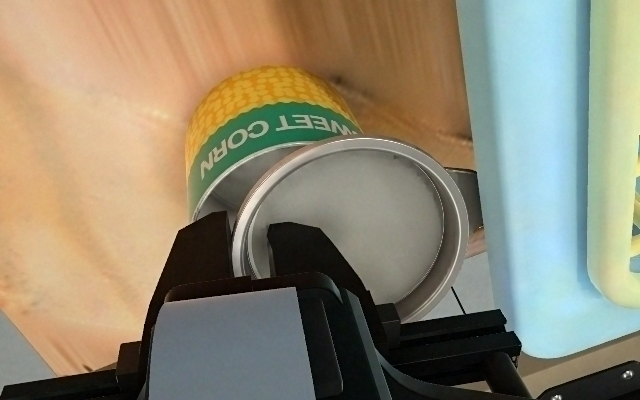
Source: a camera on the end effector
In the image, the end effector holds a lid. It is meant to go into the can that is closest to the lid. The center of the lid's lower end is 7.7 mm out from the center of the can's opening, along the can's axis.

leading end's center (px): (346, 235)
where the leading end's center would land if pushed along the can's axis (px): (339, 218)
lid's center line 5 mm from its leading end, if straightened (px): (351, 246)
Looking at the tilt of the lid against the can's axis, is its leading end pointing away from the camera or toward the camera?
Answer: away
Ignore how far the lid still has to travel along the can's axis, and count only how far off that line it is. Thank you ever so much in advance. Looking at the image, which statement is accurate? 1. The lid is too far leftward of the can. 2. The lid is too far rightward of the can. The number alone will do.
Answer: 2
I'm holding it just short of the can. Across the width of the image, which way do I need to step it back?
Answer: To the left.
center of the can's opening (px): (298, 236)
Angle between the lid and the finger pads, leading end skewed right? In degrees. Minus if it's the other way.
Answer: 0
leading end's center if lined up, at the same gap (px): (303, 253)
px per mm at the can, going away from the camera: 2.8
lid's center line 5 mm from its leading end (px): (350, 244)
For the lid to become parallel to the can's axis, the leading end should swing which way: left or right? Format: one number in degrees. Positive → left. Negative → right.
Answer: 0
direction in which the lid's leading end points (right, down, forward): [-0.16, -0.43, 0.89]
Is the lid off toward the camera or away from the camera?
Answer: toward the camera
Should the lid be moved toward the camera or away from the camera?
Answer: away from the camera
